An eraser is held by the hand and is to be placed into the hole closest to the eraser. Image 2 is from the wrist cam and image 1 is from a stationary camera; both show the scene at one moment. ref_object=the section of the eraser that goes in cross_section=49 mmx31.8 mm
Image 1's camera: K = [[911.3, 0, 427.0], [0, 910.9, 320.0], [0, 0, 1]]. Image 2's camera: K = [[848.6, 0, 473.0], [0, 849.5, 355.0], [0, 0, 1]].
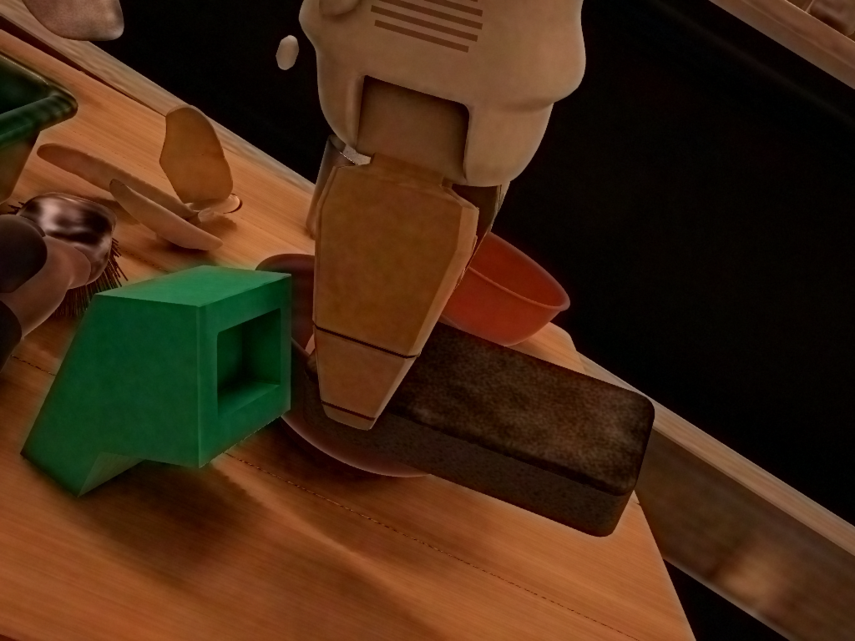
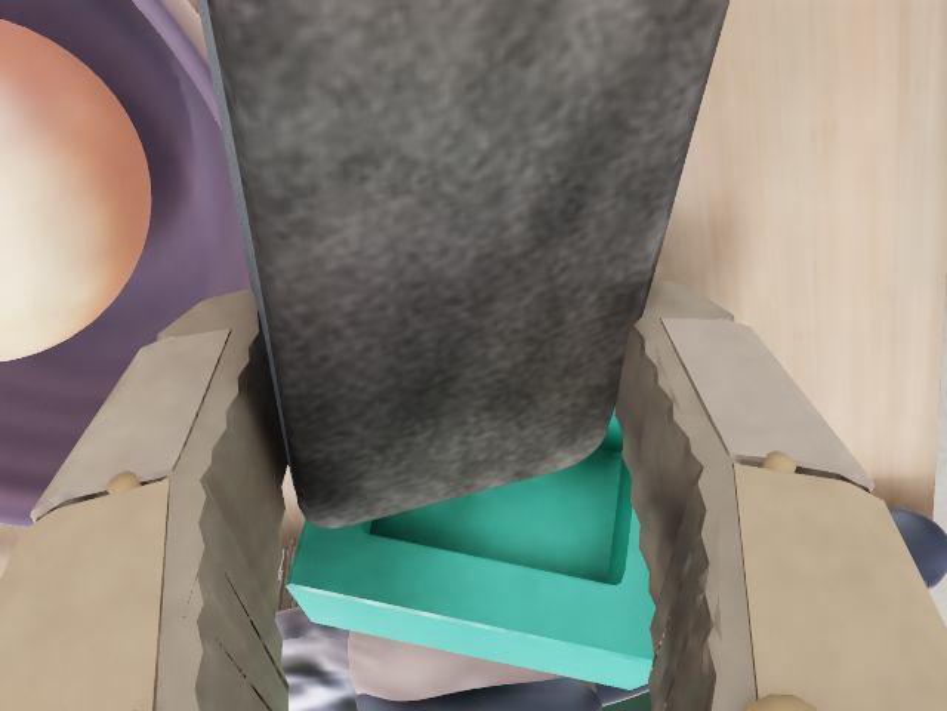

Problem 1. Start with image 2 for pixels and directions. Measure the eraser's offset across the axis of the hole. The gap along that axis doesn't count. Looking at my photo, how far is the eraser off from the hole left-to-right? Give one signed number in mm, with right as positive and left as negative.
-14.8 mm
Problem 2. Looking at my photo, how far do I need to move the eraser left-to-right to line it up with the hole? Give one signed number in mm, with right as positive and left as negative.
+14.8 mm
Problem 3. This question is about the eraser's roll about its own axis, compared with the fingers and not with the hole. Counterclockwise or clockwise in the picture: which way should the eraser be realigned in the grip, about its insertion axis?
clockwise
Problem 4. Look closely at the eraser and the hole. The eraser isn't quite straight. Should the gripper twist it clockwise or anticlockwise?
clockwise
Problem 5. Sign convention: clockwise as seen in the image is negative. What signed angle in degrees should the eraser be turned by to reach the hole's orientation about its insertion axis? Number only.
-29
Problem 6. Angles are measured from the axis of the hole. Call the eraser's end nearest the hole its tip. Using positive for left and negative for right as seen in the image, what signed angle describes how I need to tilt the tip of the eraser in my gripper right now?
2°
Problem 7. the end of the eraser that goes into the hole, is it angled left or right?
right
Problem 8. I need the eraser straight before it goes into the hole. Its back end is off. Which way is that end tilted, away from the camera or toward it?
Away from the camera.
